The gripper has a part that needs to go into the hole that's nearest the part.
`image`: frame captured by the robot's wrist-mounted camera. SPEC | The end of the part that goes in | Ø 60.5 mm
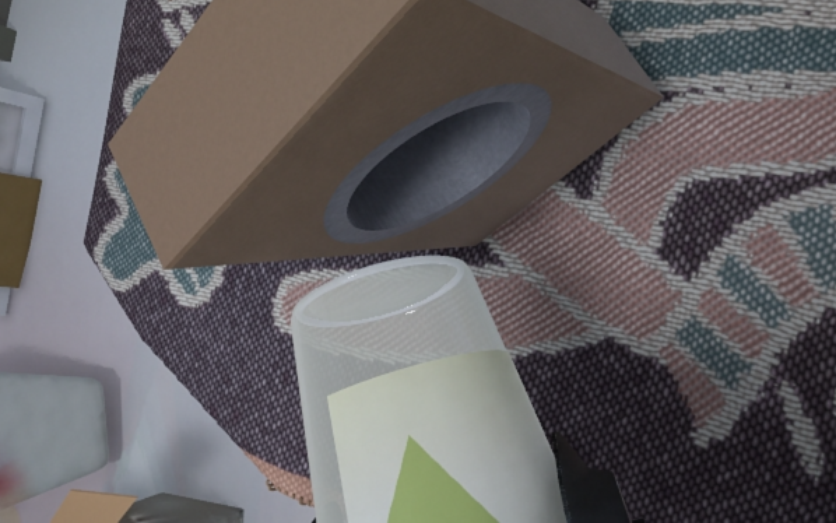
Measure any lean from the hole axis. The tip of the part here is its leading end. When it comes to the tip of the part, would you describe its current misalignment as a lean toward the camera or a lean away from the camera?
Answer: Away
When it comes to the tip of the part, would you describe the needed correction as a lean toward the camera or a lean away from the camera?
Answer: Toward
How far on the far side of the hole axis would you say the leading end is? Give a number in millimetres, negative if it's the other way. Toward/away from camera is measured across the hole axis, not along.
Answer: 12.5
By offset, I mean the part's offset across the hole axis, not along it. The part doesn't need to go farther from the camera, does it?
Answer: No, it doesn't.
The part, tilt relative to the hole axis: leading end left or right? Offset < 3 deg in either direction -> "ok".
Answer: Right
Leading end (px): x=377, y=289
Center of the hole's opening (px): x=440, y=171
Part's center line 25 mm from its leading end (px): x=400, y=368
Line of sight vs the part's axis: 73 deg
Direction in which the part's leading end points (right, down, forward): [-0.30, -0.89, 0.34]
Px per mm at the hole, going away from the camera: 1.3
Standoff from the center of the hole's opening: 18.2 mm
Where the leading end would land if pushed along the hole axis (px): x=350, y=240
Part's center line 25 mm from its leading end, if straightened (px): x=416, y=362
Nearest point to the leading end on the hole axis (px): x=471, y=222
